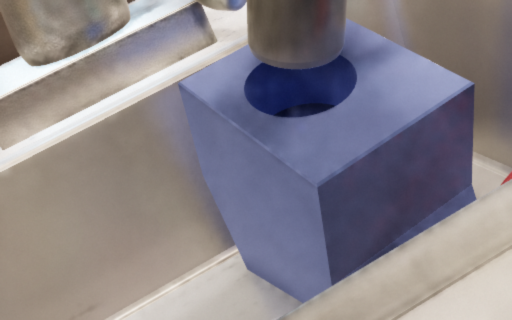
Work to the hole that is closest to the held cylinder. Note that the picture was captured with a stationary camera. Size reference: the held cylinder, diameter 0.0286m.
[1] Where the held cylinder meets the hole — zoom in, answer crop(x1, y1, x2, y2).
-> crop(220, 0, 400, 180)
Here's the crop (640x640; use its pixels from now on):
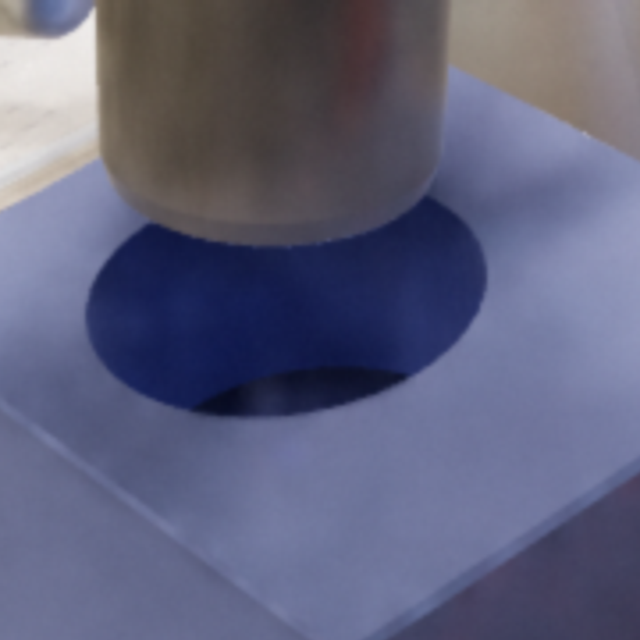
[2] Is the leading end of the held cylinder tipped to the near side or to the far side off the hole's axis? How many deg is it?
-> near side, 5.0°
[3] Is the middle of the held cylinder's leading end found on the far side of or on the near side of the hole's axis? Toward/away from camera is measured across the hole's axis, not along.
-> far side
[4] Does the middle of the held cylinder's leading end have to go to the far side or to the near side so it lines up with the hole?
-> near side
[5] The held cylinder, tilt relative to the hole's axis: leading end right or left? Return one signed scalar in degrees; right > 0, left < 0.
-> -8.1
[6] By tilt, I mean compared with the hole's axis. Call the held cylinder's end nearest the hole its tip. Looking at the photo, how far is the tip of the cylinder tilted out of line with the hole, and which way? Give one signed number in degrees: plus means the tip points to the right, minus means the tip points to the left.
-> -8.1°
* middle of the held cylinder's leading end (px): (270, 167)
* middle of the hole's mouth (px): (284, 289)
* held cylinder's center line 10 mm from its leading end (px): (271, 57)
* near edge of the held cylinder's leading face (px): (285, 250)
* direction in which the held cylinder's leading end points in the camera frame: [0.02, 0.81, 0.59]
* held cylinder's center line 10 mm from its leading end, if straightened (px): (255, 64)
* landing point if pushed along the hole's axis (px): (277, 216)
